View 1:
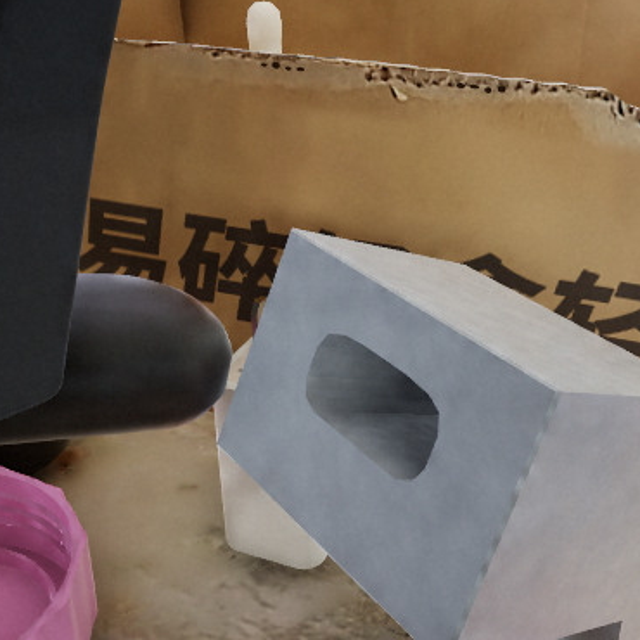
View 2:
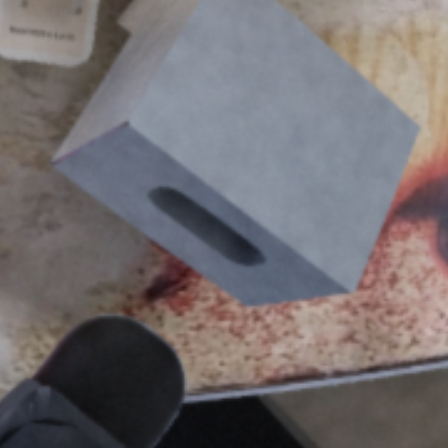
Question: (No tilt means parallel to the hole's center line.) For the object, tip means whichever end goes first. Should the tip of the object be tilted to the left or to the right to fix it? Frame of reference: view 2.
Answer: The tip should be tilted to the left.
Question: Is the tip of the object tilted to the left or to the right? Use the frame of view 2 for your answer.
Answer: The tip is tilted to the right.
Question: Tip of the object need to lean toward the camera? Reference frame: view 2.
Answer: No
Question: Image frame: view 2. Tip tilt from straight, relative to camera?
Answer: 6° toward the camera.
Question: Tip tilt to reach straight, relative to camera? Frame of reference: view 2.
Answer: 6° away from the camera.
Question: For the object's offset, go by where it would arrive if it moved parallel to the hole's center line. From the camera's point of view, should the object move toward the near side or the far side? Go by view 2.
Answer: Toward the far side.
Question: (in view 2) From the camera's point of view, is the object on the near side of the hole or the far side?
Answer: The near side.
